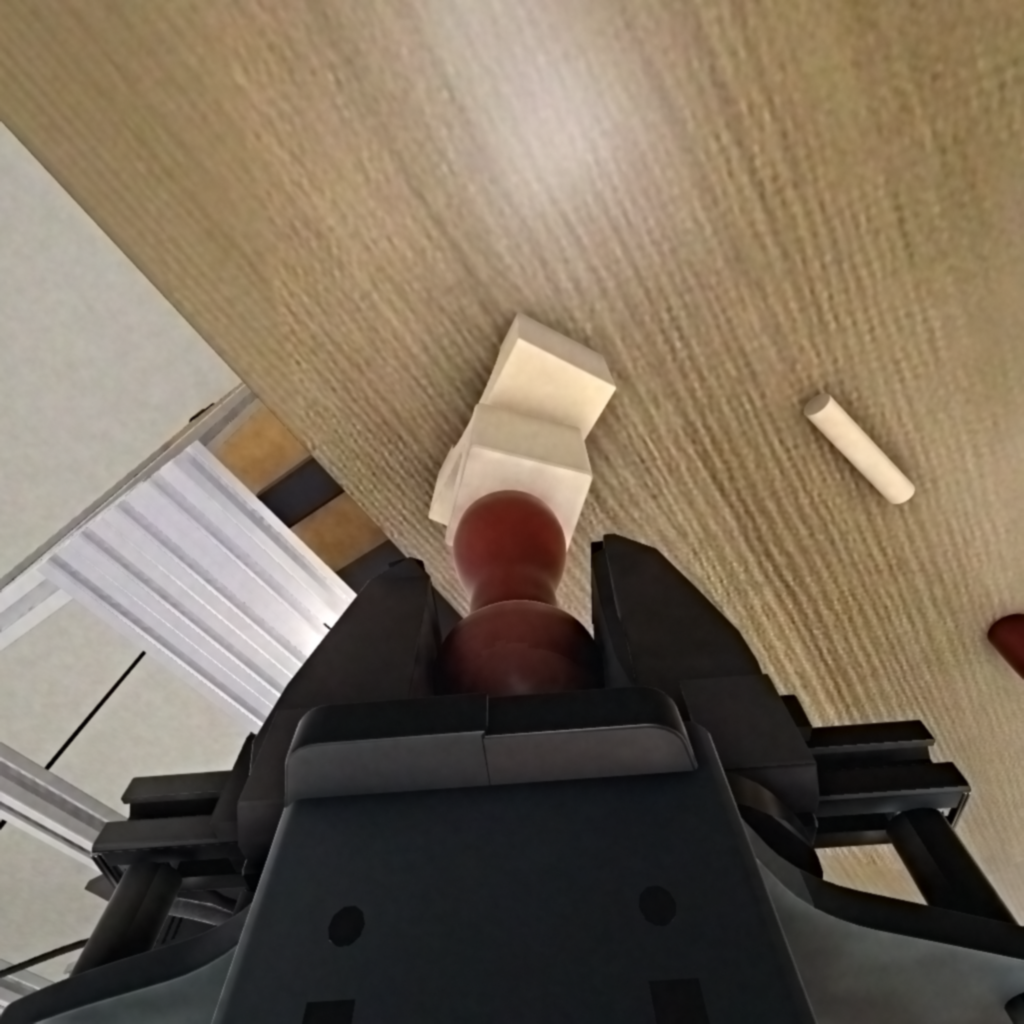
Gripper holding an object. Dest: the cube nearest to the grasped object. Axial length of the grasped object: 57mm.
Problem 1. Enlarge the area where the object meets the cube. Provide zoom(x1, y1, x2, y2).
zoom(250, 380, 750, 880)
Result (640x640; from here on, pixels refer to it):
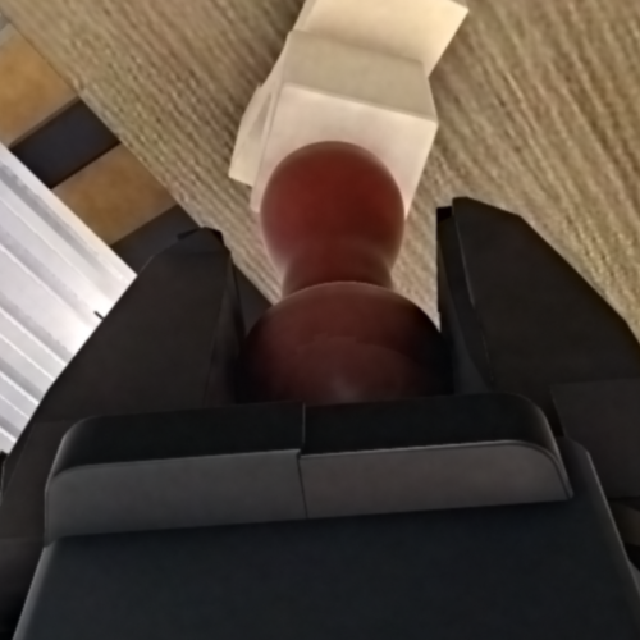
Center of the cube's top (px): [342, 170]
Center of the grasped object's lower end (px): [330, 198]
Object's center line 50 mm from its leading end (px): [345, 402]
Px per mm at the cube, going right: 5.3
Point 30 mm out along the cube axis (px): [342, 268]
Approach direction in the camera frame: [0.01, -0.51, 0.86]
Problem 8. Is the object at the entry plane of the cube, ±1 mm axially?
No
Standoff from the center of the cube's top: 8.4 mm
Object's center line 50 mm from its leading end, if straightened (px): [326, 416]
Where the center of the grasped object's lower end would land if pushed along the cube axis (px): [331, 174]
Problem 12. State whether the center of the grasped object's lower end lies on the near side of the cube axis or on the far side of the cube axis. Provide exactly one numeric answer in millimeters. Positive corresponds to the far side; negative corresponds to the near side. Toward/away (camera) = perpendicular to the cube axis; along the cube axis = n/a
1.0
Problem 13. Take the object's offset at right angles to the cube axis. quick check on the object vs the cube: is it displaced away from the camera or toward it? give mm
away from the camera, 1.0 mm
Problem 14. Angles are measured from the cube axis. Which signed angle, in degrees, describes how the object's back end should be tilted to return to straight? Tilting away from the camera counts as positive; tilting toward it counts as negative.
+3°
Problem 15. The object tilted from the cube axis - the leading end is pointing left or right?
Left
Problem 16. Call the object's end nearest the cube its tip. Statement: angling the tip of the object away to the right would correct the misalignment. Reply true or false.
true
